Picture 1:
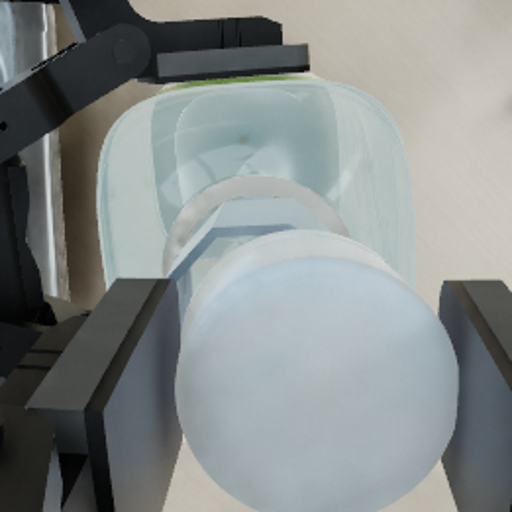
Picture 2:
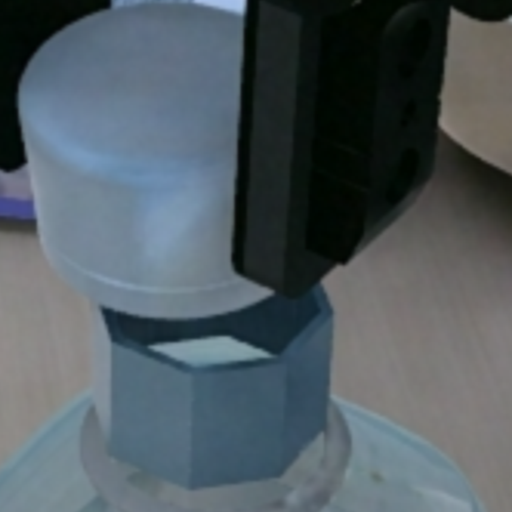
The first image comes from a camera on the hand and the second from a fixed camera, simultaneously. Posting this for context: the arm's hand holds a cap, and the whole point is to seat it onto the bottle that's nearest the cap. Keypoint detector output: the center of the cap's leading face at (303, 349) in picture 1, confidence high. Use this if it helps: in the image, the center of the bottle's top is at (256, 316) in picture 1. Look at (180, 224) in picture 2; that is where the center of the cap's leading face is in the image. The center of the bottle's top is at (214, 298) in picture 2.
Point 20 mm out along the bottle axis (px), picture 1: (245, 376)
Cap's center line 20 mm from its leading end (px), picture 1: (303, 404)
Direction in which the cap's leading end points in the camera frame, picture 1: [-0.03, -0.15, 0.99]
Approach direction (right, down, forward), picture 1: [-0.03, -0.25, 0.97]
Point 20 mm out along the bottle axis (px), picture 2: (219, 154)
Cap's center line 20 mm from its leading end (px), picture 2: (174, 85)
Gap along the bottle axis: 6 mm
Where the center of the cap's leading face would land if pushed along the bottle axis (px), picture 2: (179, 266)
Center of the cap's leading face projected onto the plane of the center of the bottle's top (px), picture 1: (303, 332)
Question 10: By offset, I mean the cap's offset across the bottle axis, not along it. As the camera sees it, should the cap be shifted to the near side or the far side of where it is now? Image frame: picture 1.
the near side
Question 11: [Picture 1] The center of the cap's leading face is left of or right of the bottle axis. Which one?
Right
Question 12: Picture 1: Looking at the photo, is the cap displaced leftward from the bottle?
No
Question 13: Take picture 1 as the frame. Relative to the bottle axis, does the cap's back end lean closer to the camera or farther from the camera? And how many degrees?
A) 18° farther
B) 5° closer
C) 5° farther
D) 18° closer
B
